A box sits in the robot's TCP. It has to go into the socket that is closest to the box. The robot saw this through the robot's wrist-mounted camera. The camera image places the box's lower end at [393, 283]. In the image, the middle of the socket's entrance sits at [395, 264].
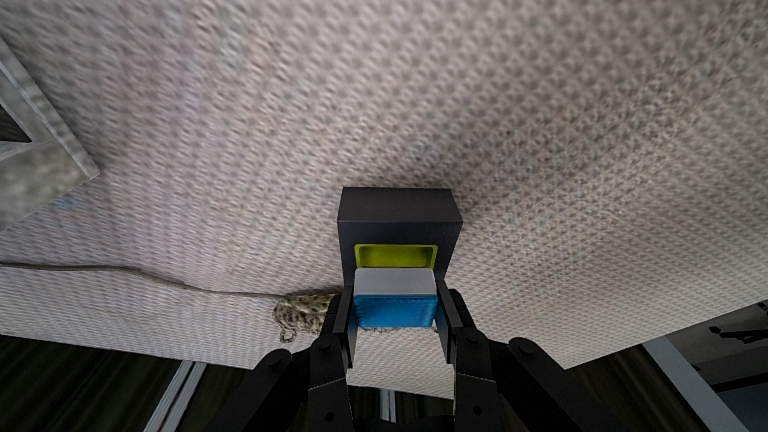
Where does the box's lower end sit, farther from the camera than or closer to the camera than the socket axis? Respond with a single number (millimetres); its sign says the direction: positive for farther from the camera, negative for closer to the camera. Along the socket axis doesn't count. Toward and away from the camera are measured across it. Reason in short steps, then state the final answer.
Leading end at [393, 283], socket at [395, 264]
Gap along the axis ≈ 16.4 mm
Pushed straight in, it lands at [392, 261]
Its miss has a component of 2.8 px closer to the camera
Scale that way ≈ 0.95 px/mm
Offset = 2.8 / 0.95 = 2.9 mm
Final answer: -2.9
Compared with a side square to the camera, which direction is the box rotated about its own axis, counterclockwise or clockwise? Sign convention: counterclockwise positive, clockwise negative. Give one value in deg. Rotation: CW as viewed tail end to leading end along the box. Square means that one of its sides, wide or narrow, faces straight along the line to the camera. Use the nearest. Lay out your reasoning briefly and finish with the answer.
Across its leading end, its midline runs from [357, 283] to [430, 283]
Square to the camera, that would run from [357, 285] to [430, 281]
So it's rolled about 5° clockwise
Final answer: -5
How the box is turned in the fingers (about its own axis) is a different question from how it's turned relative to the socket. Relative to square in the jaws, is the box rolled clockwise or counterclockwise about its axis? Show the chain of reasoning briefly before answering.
Across its leading end, its midline runs from [357, 283] to [430, 283]
Square in the fingers, that would run from [357, 285] to [430, 281]
So it's rolled about 5° clockwise
Final answer: clockwise
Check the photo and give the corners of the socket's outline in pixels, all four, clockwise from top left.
[358, 246], [435, 246], [426, 280], [360, 280]
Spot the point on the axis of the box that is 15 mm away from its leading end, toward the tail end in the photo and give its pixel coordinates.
[395, 306]
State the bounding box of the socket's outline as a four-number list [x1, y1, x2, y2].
[358, 246, 435, 280]
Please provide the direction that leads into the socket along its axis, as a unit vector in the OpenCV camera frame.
[-0.03, -0.65, 0.76]
